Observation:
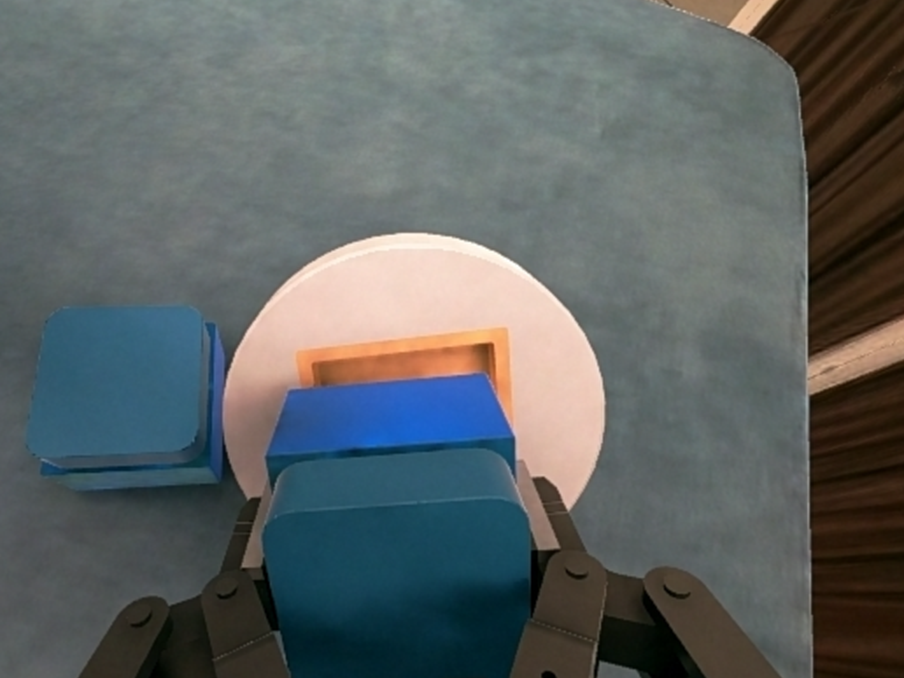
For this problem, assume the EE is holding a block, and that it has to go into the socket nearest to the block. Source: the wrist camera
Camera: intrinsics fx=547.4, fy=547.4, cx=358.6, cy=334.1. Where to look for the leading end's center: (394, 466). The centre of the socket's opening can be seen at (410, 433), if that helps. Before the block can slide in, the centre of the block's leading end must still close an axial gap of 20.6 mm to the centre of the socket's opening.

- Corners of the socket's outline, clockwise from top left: (310, 362), (494, 341), (503, 498), (337, 513)
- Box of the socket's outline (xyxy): [310, 341, 503, 513]
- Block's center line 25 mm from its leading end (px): (397, 517)
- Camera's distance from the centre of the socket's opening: 20.3 cm
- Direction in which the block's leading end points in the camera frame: [0.03, -0.35, 0.94]
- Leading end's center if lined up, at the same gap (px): (414, 464)
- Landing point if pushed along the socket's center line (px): (393, 435)
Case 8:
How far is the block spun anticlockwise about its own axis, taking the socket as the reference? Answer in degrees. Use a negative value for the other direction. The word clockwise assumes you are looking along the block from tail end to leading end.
-1
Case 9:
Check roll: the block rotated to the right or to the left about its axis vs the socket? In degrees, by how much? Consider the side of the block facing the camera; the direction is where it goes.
1 degree right
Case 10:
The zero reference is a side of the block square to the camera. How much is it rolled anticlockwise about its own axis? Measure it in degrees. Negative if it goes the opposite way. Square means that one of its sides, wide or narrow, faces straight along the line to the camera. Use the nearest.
+3
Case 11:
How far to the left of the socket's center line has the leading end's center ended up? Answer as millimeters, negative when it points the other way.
+6.3
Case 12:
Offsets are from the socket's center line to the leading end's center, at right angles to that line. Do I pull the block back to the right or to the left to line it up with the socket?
right
